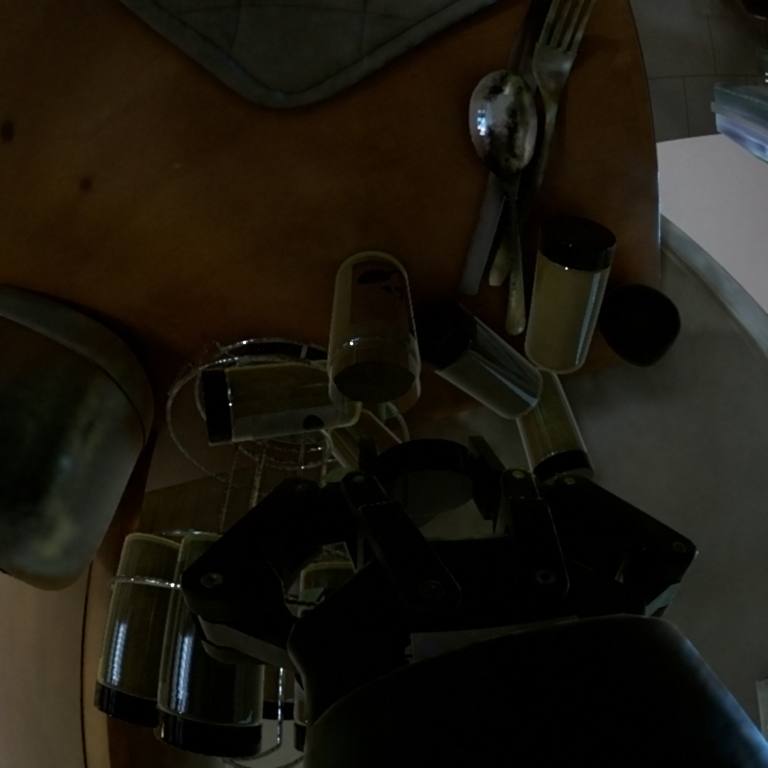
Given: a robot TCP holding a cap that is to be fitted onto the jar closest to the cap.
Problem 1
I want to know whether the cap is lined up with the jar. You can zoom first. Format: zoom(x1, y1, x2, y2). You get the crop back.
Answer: zoom(210, 270, 510, 570)
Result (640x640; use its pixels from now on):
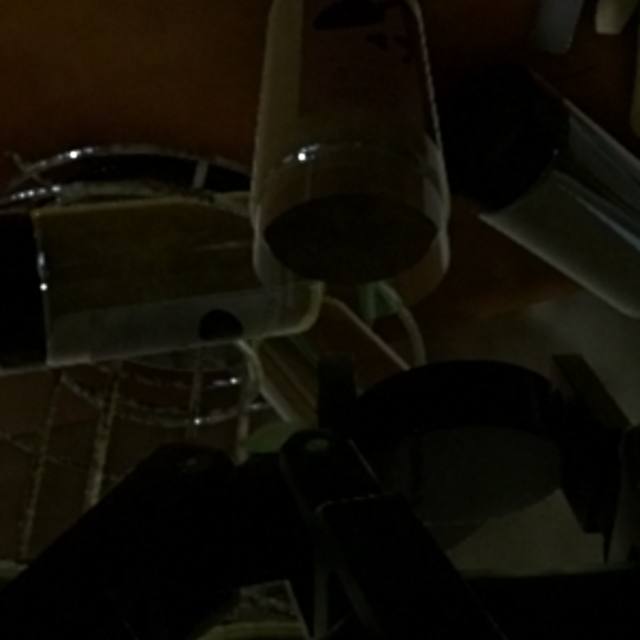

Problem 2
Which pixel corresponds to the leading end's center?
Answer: (456, 420)

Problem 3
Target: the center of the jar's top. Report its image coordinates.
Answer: (350, 230)

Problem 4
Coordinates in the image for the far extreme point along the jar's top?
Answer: (358, 285)

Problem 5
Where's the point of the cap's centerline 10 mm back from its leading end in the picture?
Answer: (460, 464)

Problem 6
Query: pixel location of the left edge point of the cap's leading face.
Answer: (347, 426)

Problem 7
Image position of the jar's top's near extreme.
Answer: (341, 165)

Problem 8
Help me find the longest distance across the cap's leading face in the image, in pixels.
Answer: 218 px

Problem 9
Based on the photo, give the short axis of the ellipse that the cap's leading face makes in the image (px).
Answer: 110 px

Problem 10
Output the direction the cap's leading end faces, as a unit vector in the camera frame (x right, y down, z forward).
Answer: [-0.01, -0.73, 0.68]

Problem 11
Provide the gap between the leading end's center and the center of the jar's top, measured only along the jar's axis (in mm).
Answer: 37 mm

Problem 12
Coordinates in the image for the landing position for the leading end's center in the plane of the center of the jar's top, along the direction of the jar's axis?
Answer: (440, 278)

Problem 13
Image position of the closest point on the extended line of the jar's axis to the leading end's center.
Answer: (355, 380)

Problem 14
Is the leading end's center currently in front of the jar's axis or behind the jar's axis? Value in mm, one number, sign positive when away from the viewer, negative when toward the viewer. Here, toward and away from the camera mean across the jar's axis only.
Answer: +18

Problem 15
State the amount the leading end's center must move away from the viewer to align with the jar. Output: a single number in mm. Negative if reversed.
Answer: -18

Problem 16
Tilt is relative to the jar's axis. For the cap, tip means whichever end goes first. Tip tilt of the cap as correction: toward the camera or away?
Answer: As correction, the tip should be tilted 2° toward the camera.

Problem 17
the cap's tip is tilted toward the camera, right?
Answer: no

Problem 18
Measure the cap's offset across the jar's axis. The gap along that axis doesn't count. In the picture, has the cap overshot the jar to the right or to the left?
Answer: It has overshot to the right.

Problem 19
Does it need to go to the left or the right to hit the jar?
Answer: left
